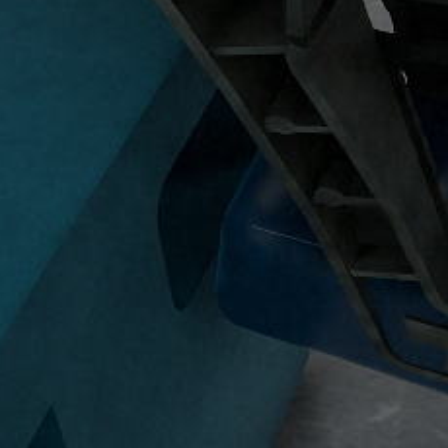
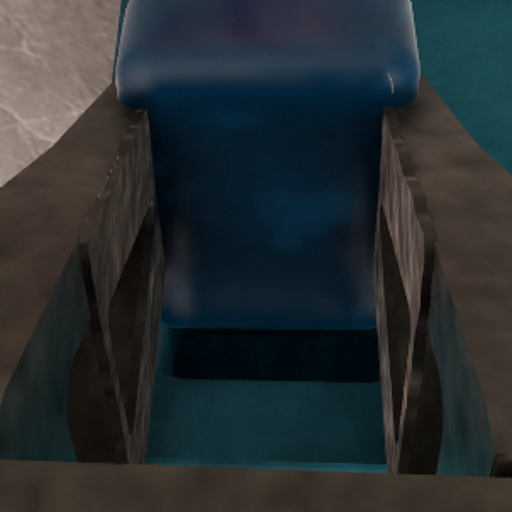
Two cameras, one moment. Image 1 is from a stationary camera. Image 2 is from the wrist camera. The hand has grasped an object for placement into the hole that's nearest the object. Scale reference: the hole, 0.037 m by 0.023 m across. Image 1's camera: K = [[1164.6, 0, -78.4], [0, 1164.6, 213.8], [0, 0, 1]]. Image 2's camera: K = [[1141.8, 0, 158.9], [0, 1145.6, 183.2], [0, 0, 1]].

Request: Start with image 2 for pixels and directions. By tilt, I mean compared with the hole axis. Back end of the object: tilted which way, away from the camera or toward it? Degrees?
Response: Away from the camera, 11°
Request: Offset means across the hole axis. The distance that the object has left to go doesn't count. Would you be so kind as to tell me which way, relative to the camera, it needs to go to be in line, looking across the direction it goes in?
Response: Toward the camera
